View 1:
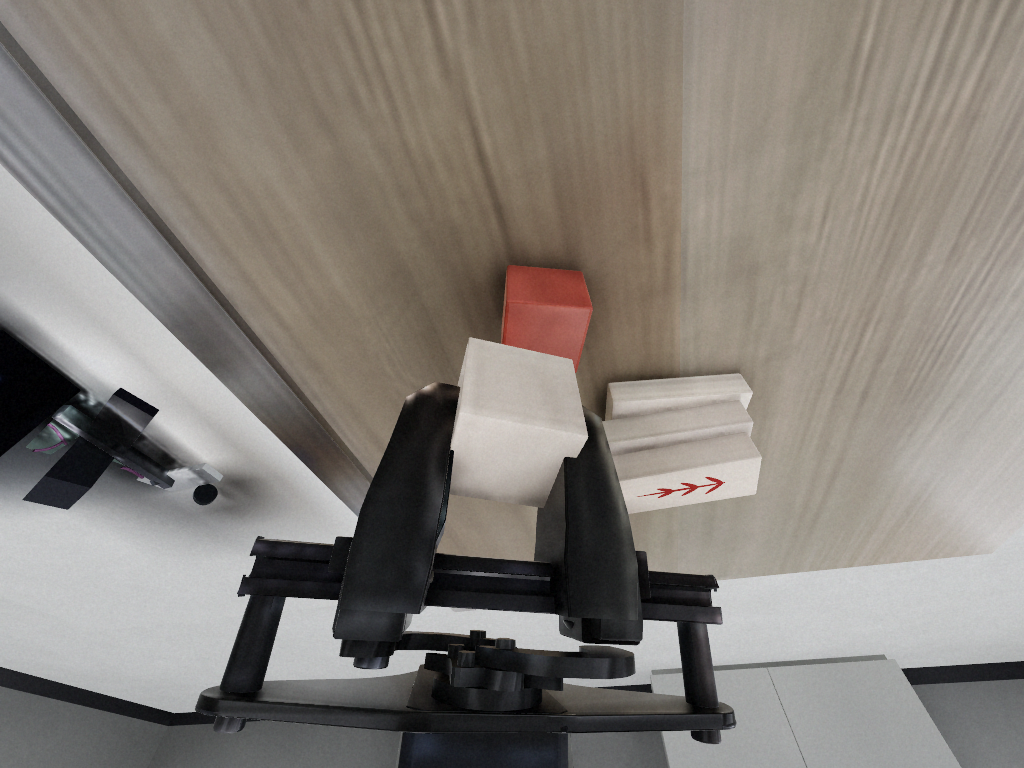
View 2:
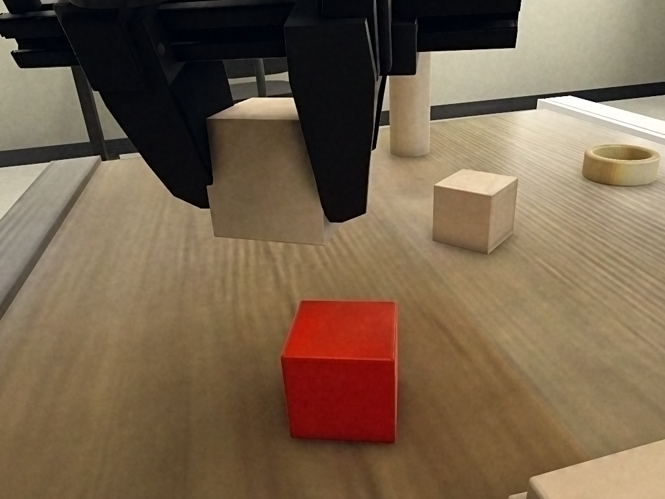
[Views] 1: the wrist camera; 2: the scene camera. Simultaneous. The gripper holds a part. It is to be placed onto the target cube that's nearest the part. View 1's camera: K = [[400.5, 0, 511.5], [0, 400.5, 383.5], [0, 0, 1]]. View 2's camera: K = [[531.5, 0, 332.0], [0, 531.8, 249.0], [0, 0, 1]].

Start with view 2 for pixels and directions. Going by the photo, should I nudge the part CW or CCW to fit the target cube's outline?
Nudge it 10° CCW.
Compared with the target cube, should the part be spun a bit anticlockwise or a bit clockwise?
anticlockwise
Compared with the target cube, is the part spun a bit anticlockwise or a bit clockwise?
clockwise
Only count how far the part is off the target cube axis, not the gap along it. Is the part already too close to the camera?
No
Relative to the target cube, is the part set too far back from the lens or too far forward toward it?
Too far back from the lens, 6 mm.
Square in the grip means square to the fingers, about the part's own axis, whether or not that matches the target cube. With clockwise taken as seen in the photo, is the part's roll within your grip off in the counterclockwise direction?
No
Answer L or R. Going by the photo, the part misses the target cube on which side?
L
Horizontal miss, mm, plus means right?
-12 mm
